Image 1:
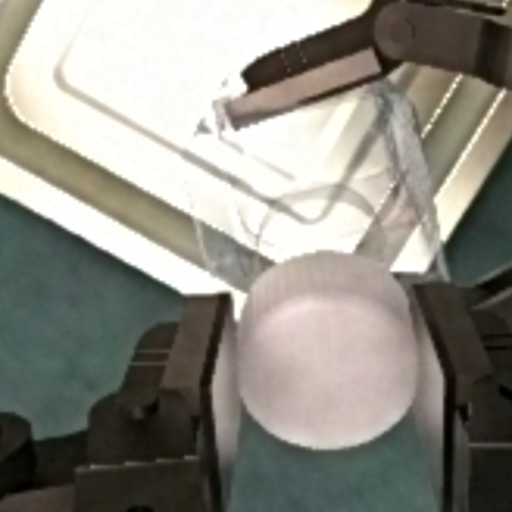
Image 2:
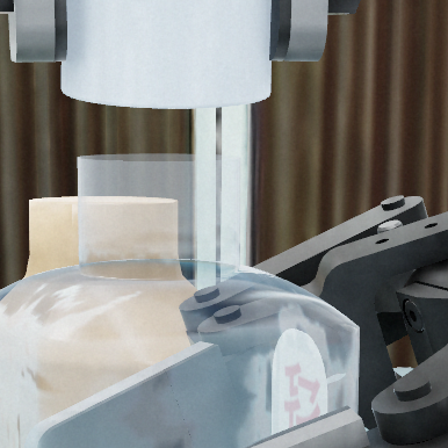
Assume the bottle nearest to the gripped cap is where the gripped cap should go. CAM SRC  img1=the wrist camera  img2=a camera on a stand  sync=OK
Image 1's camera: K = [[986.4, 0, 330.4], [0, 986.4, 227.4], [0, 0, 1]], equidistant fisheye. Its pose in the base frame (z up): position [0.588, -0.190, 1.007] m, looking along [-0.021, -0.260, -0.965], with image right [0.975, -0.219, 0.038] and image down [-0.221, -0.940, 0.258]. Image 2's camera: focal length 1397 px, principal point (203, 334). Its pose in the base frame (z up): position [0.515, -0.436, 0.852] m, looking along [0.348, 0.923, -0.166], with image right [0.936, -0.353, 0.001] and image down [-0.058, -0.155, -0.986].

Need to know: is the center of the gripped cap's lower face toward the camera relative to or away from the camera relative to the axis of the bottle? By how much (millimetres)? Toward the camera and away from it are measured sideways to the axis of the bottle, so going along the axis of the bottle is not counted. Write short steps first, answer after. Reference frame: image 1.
Image 1: leading end at (325, 327), bottle at (319, 239)
Image 2: leading end at (166, 92), bottle at (158, 268)
Let g be the gap along the axis, d the offset away from image 1's camera, and s the offset to the right in image 1
s ≈ -0.4 mm
In image 1 it looks 14.8 mm out along the axis: 0.27 g + 0.96 d = 14.8
In image 2 it looks 24.6 mm out along the axis: 0.99 g - 0.12 d + 0.02 s = 24.6
Solving: g = 25.8 mm, d = 8.1 mm
Answer: Away, 8.1 mm
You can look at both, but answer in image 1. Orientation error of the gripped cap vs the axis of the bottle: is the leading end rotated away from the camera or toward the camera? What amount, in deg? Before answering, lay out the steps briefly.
If it were straight, the gripped cap would be seen about 21° from end-on
It's seen about 29° from end-on
Its back end leans 29 - 21 = 8° away from the camera, so its leading end points toward the camera
Answer: Toward, 8 degrees
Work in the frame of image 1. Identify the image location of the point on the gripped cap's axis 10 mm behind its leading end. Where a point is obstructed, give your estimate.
(327, 358)
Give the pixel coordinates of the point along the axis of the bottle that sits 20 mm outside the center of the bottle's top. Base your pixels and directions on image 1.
(322, 271)
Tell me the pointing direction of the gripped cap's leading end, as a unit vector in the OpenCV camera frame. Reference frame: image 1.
[-0.04, -0.40, 0.92]
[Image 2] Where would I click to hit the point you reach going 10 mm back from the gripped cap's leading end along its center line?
(167, 20)
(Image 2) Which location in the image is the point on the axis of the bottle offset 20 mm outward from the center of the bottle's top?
(158, 132)
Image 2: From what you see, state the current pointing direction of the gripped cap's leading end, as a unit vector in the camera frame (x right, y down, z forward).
[-0.02, 0.95, 0.31]
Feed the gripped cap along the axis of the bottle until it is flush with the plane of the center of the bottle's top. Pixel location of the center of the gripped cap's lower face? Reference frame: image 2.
(166, 274)
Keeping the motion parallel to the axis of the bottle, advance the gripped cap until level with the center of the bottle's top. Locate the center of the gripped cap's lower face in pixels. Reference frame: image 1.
(321, 280)
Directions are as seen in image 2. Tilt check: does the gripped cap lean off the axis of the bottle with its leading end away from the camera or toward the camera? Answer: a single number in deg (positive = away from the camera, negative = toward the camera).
+9
